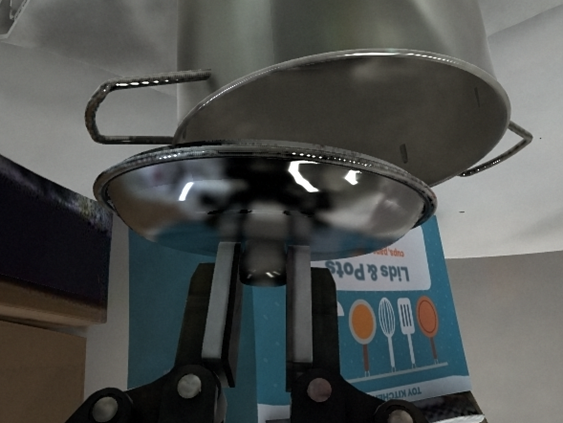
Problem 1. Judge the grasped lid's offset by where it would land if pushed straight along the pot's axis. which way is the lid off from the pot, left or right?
left
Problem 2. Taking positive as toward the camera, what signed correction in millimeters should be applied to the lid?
+9.8 mm
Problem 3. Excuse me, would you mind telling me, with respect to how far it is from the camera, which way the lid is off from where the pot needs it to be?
Too far from the camera
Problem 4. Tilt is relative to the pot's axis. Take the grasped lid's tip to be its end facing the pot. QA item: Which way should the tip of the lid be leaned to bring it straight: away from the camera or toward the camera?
The tip should be leaned 4° away from the camera.
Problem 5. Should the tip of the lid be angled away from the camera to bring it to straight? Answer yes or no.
yes
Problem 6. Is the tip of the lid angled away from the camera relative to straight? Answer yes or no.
no
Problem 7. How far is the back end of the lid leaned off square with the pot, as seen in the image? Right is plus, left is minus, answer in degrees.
-6°
